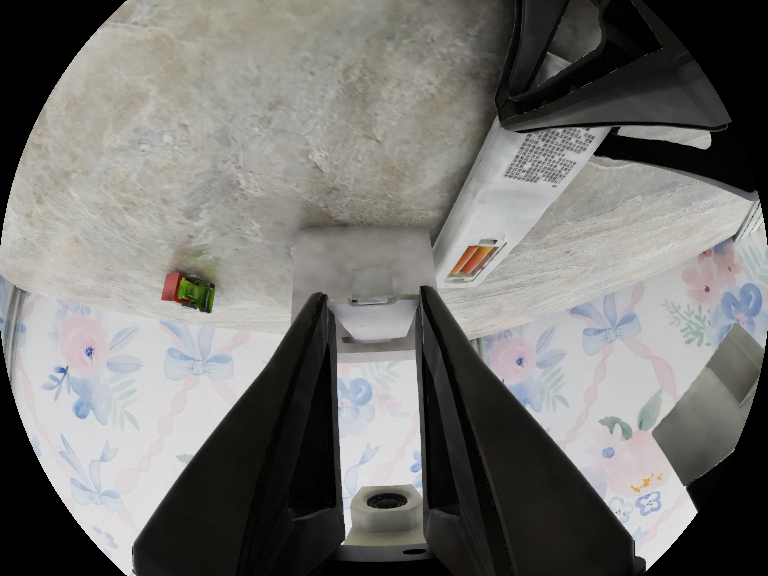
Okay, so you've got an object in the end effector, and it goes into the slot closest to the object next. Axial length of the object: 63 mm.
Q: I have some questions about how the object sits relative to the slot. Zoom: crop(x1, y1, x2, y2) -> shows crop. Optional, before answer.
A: crop(330, 250, 450, 370)
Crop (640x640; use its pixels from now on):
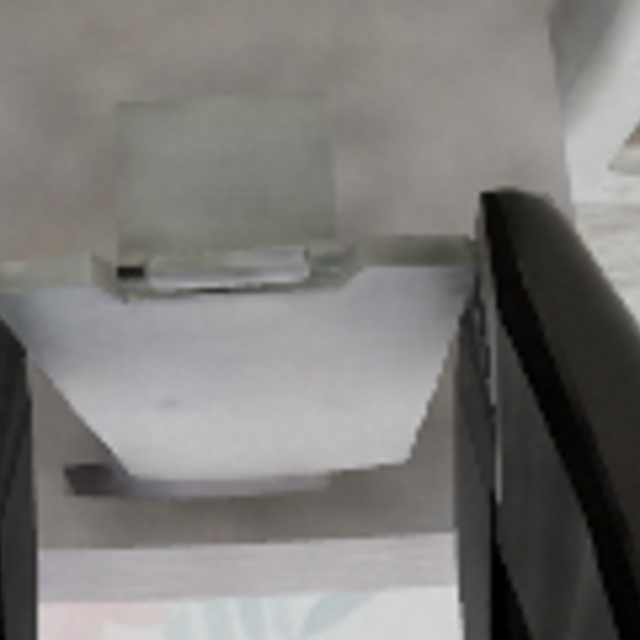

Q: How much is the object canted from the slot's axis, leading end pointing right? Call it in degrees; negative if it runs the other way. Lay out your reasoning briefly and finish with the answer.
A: Leading end at [268, 463]
50 mm back along its center line: [239, 318]
If it were straight, that would be at [329, 303]
The difference has a component of 88.8 px left
At about 17.81 px/mm, that's 88.8 / 17.81 = 5.0 mm
Its rear end leans asin(5.0 / 50) = 6° that way, so its leading end points right
So: +6

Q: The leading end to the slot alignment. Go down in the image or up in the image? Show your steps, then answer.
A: Leading end at [268, 463], slot at [195, 477]
Gap along the axis ≈ 13.2 mm
Pushed straight in, it lands at [259, 486]
Its miss has a component of 8.6 px down in the image
Scale that way ≈ 9.91 px/mm
Offset = 8.6 / 9.91 = 0.9 mm
So: up

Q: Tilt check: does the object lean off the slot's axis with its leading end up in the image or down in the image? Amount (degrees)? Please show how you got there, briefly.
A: Leading end at [268, 463]
50 mm back along its center line: [239, 318]
If it were straight, that would be at [329, 303]
The difference has a component of 16.1 px down in the image
At about 17.1 px/mm, that's 16.1 / 17.1 = 0.9 mm
Its rear end leans asin(0.9 / 50) = 1° that way, so its leading end points up in the image
So: 1 degree up

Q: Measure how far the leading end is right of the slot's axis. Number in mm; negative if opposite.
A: +6.4

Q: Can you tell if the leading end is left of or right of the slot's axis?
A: right
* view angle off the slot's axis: 10 degrees
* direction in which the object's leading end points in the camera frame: [0.02, 0.34, 0.94]
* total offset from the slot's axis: 6.5 mm
